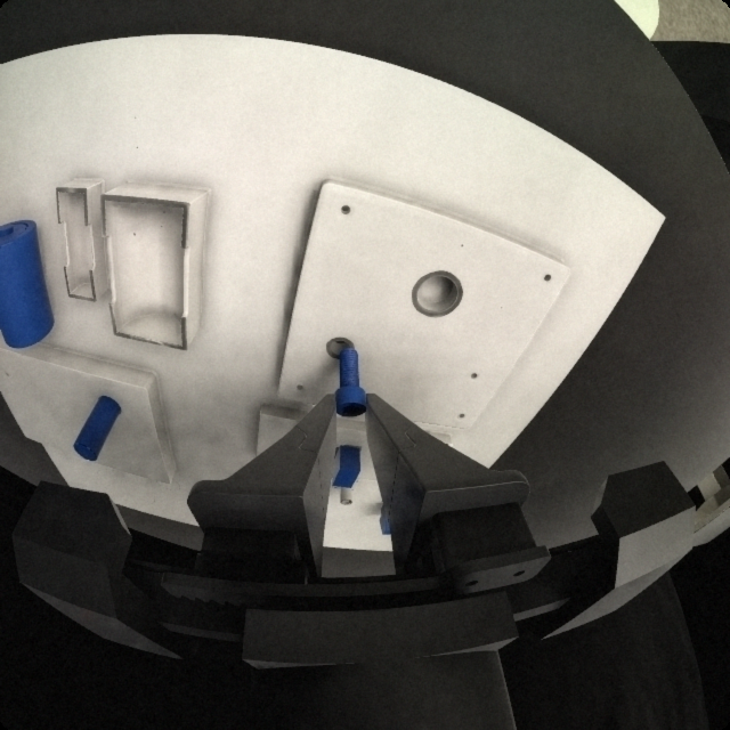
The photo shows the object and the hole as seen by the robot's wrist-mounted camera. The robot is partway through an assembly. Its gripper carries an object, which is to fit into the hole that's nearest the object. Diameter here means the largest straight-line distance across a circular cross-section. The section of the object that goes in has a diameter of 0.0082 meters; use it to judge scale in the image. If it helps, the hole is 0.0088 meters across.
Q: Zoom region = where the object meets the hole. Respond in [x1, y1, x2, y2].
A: [290, 300, 410, 420]
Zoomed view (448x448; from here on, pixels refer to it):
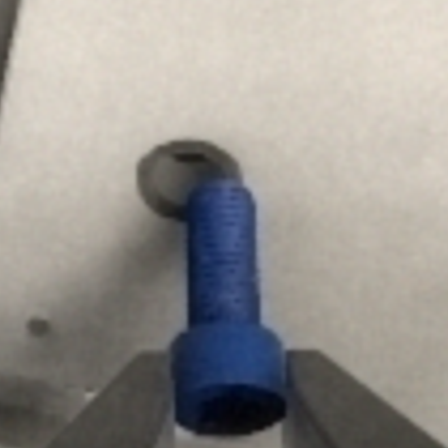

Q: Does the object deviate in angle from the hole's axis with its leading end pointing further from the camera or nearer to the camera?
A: nearer

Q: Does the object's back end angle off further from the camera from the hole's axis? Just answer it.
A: yes

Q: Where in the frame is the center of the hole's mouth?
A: (189, 181)

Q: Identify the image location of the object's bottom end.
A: (220, 200)

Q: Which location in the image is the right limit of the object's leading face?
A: (255, 200)

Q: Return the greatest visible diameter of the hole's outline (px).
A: 73

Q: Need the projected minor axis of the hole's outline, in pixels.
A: 58

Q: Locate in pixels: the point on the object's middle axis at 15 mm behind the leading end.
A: (224, 308)

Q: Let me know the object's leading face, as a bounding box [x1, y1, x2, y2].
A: [185, 179, 255, 220]

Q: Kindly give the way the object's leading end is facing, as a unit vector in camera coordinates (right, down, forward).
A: [-0.06, -0.82, 0.57]

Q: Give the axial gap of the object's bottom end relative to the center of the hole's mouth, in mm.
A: 4

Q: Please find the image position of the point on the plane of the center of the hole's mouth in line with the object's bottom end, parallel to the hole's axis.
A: (220, 182)

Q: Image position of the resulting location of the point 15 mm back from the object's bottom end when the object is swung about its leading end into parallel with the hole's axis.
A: (220, 285)
